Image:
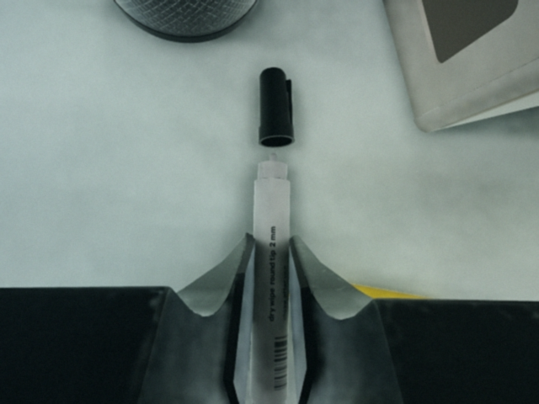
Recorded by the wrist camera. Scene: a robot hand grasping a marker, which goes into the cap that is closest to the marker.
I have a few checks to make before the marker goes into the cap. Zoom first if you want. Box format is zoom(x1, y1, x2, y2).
zoom(200, 90, 370, 260)
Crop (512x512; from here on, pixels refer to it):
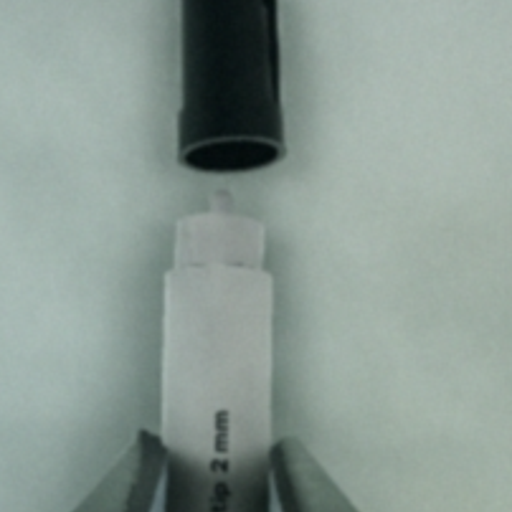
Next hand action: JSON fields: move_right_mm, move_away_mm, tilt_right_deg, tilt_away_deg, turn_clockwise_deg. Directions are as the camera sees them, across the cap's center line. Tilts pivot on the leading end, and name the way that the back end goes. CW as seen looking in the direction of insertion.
{"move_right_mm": 1.8, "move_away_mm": -0.1, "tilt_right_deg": 4, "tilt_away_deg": 1, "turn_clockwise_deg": 0}
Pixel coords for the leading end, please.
(222, 190)
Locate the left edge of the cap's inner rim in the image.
(184, 159)
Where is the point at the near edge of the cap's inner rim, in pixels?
(231, 139)
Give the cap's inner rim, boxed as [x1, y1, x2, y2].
[185, 139, 278, 171]
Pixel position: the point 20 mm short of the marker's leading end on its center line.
(220, 323)
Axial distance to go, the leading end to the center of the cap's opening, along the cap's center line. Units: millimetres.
5.2 mm
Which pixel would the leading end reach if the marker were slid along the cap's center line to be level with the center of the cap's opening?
(220, 156)
